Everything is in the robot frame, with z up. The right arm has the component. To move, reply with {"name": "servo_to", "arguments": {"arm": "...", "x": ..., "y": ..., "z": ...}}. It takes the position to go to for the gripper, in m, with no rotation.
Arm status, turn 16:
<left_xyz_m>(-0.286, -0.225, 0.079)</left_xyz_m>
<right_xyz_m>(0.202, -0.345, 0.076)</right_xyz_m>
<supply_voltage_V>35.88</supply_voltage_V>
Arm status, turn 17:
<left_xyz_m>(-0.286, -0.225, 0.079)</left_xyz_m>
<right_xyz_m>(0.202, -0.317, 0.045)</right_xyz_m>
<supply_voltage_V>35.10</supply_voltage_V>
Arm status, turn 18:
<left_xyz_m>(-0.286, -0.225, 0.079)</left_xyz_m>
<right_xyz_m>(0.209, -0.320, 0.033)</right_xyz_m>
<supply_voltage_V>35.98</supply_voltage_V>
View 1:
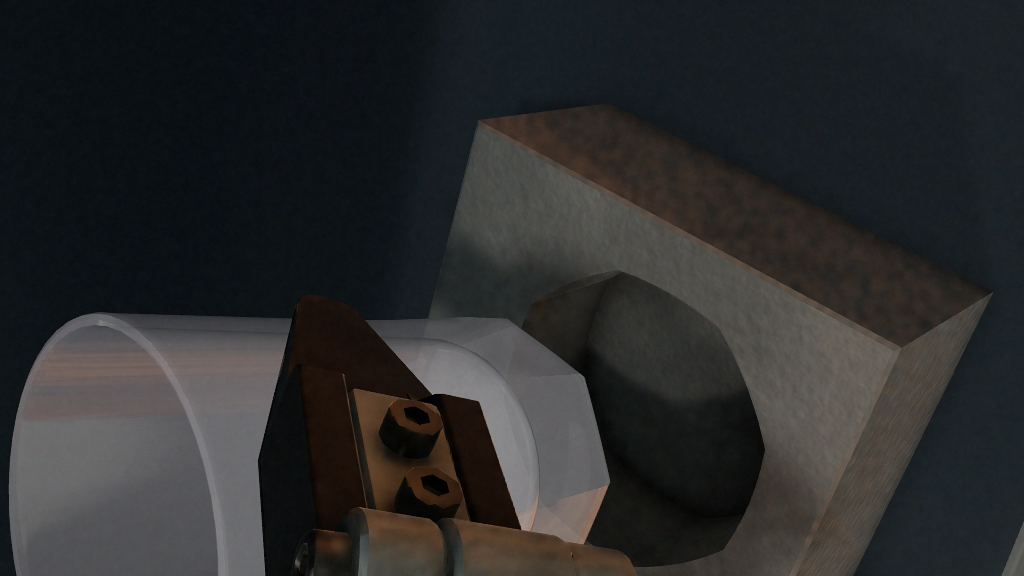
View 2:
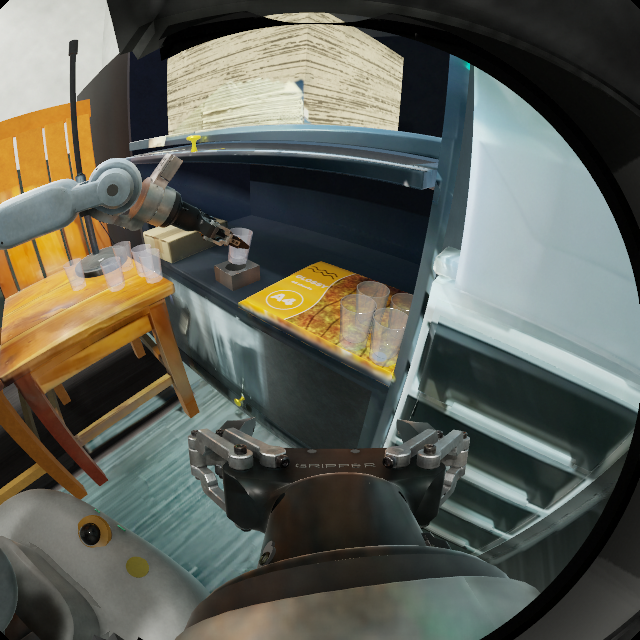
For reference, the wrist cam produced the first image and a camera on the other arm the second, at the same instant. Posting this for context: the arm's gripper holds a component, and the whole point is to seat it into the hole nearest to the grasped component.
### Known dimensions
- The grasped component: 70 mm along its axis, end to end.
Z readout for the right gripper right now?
0.033

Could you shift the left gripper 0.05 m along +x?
{"name": "servo_to", "arguments": {"arm": "left", "x": -0.236, "y": -0.225, "z": 0.079}}
